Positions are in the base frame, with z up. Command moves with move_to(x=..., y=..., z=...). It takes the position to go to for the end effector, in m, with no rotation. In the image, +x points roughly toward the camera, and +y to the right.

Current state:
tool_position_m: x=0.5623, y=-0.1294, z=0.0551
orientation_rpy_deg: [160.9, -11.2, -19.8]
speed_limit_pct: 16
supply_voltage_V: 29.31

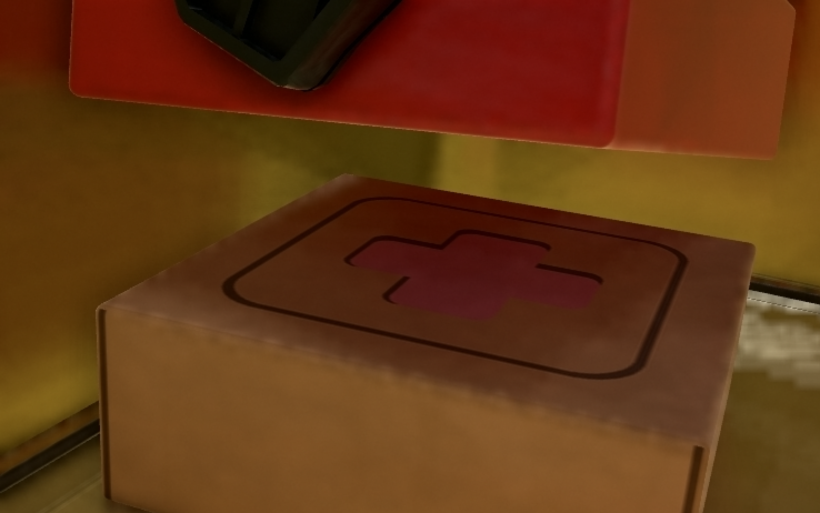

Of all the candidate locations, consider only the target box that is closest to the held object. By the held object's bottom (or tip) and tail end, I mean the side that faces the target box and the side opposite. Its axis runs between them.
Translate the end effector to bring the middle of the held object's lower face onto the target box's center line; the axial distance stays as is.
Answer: move_to(x=0.5752, y=-0.1294, z=0.0551)
